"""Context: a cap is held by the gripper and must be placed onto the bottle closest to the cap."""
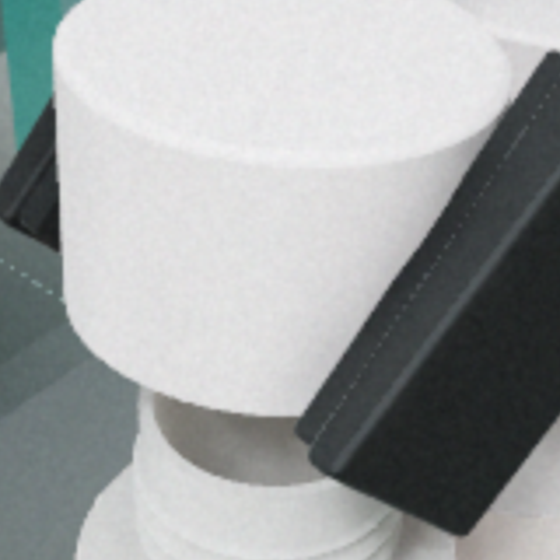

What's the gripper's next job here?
Tilt the cap's rear end 9° toward the viewer, pivoting on its bottom. Move the cap 5 mm toward the viewer. Then slide it straight on.

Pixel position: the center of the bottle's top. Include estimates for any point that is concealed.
(273, 400)

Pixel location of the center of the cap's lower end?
(280, 295)

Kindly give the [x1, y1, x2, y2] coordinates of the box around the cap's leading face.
[64, 190, 485, 419]

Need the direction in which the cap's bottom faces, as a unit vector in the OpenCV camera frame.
[-0.15, 0.78, 0.61]

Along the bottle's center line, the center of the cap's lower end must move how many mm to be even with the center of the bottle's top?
10 mm

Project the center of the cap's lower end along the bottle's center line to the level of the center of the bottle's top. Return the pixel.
(278, 366)

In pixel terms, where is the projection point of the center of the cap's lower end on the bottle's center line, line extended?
(274, 329)

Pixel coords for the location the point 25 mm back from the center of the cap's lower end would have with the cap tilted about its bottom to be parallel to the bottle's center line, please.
(285, 83)
